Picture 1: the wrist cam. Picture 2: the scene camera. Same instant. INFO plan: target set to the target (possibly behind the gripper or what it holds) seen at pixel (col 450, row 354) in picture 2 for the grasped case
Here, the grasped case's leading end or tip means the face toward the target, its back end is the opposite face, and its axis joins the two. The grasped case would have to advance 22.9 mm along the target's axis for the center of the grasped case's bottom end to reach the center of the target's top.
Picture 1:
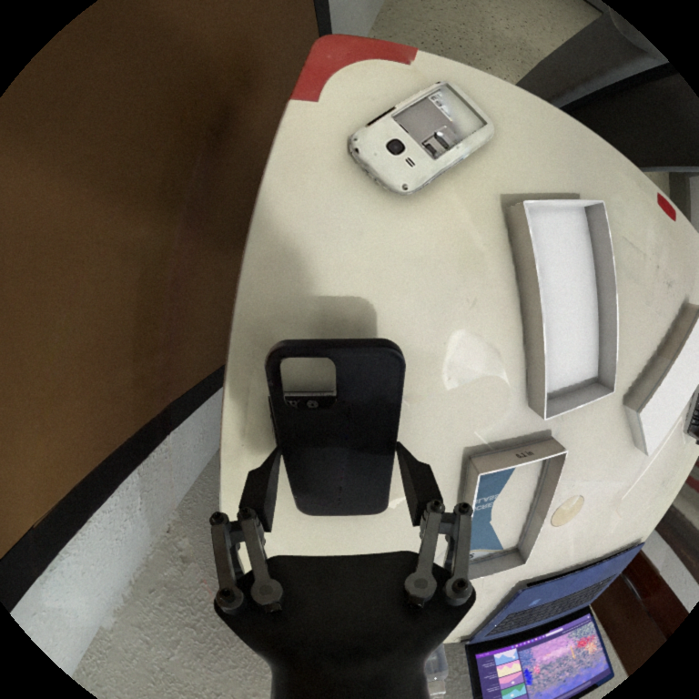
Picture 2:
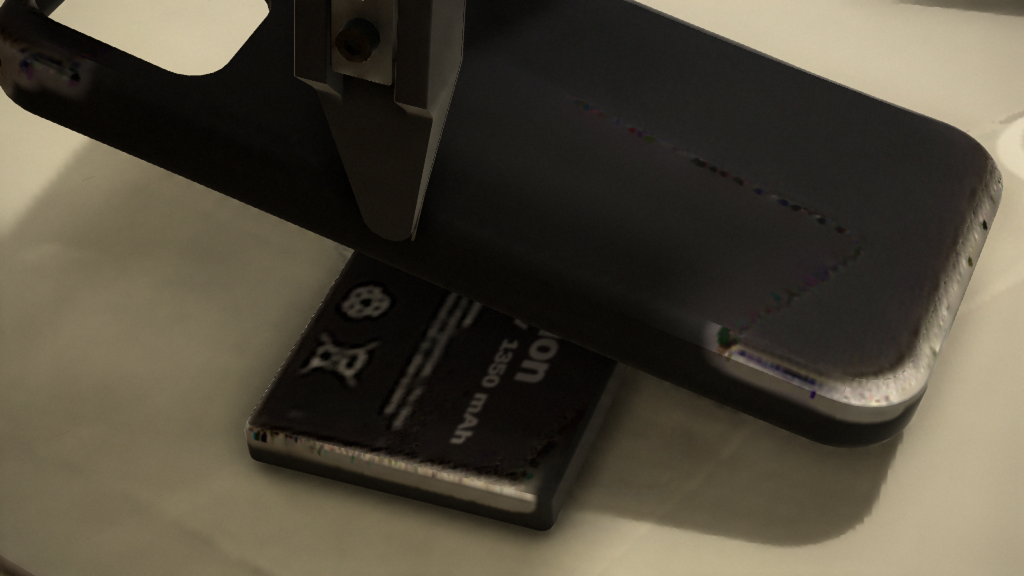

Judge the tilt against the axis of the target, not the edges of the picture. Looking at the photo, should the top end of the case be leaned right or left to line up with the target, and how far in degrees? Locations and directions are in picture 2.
Left, 15°
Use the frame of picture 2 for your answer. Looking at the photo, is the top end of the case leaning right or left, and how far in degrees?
Right, 15°
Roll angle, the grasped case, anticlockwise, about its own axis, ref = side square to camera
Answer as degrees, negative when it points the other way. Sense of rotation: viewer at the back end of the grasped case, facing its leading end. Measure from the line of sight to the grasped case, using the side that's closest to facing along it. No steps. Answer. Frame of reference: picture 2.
-12
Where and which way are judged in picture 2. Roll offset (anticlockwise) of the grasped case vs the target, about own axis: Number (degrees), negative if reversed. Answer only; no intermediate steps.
0
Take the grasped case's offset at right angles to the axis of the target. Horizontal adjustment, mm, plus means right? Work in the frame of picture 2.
-11.5 mm
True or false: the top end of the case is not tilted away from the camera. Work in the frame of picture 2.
True
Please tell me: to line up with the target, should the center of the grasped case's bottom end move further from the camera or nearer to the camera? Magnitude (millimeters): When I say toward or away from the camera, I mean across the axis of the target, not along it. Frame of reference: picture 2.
24.3 mm nearer
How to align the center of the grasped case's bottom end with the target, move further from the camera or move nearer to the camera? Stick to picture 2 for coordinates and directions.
nearer
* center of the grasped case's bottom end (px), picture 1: (338, 443)
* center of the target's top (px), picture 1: (304, 427)
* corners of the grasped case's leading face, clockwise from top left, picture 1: (263, 339), (403, 334), (385, 502), (299, 505)
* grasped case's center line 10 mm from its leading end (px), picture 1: (339, 454)
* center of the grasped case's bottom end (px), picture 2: (499, 146)
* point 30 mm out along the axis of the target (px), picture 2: (434, 216)
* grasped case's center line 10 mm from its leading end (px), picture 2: (510, 101)
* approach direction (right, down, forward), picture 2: [0.07, 0.74, 0.67]
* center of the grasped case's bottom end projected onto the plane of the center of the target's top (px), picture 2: (508, 250)
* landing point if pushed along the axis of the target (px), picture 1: (340, 427)
